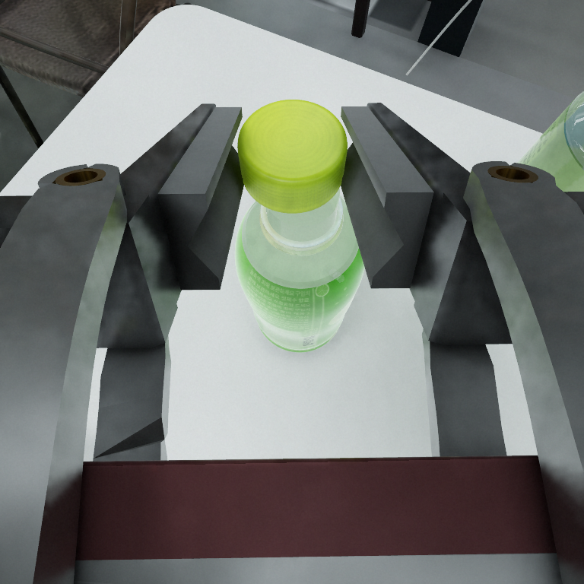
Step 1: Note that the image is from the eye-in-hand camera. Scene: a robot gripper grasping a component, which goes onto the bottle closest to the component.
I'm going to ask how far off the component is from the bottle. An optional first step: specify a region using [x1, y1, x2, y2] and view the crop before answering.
[210, 90, 400, 280]
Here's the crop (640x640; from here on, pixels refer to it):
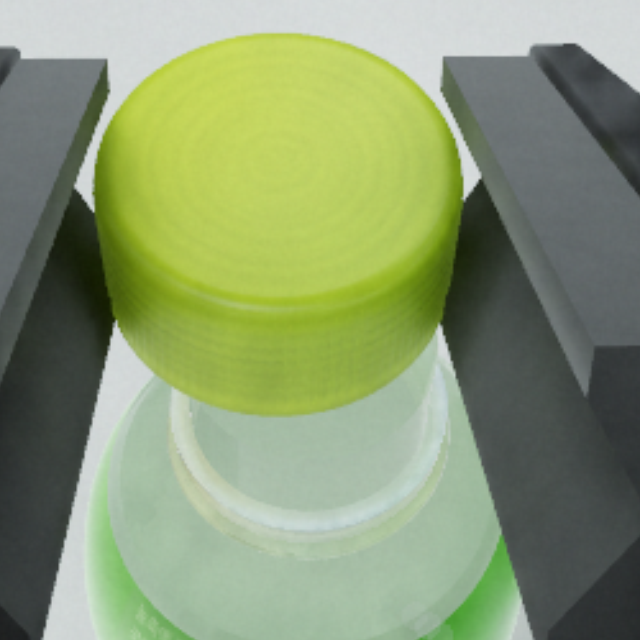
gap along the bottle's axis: 14 mm
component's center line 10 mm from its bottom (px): (278, 188)
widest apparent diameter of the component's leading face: 344 px
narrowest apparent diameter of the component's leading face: 277 px
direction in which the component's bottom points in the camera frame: [0.00, 0.36, 0.93]

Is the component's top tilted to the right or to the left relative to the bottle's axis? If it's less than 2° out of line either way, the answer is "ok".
ok
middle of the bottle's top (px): (310, 344)
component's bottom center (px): (278, 271)

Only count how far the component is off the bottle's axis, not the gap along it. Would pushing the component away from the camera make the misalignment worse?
No

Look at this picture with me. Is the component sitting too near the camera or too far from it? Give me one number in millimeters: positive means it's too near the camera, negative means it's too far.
+2 mm
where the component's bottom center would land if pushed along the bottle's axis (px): (279, 359)

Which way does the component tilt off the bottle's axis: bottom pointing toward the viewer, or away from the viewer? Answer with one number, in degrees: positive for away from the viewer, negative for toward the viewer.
-3

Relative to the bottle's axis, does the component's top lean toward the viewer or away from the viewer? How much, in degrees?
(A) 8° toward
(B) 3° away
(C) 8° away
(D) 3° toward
B
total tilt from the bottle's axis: 3°
